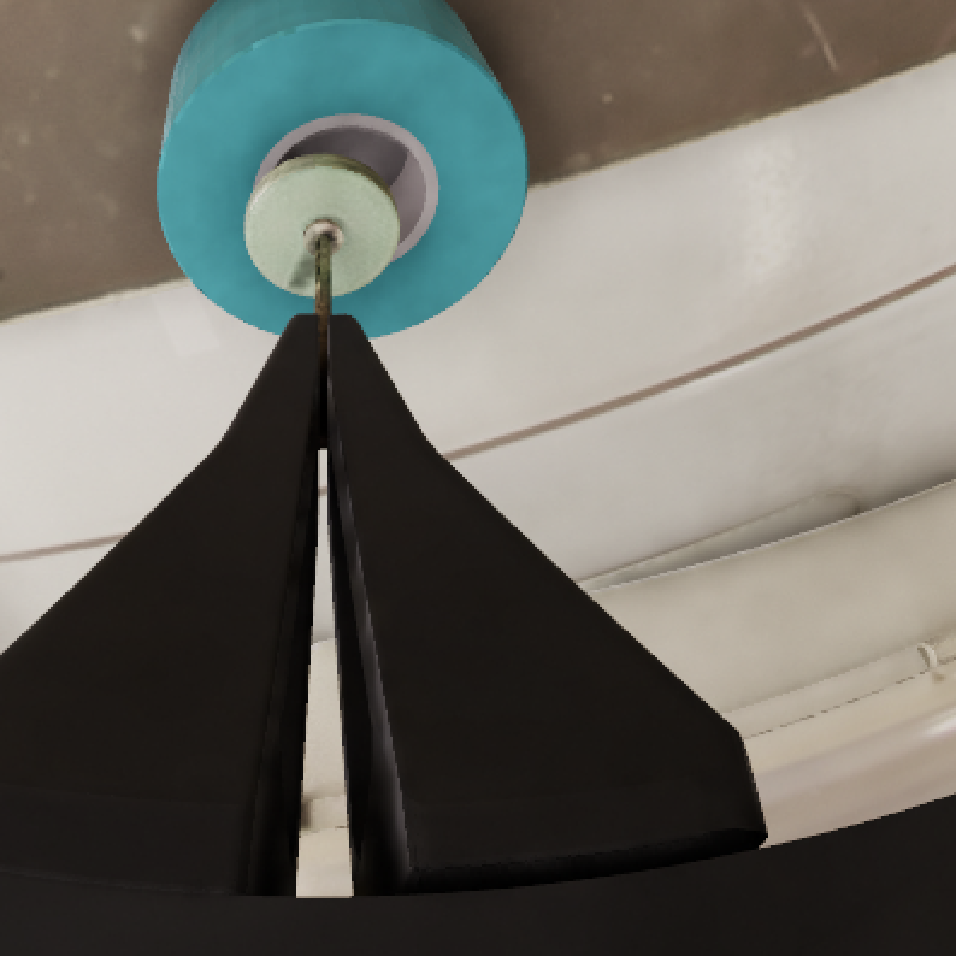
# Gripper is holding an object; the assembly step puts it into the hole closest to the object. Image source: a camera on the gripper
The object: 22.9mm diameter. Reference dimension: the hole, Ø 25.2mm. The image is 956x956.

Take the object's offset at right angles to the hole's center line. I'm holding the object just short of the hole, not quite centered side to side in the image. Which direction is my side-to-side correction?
Rightward.
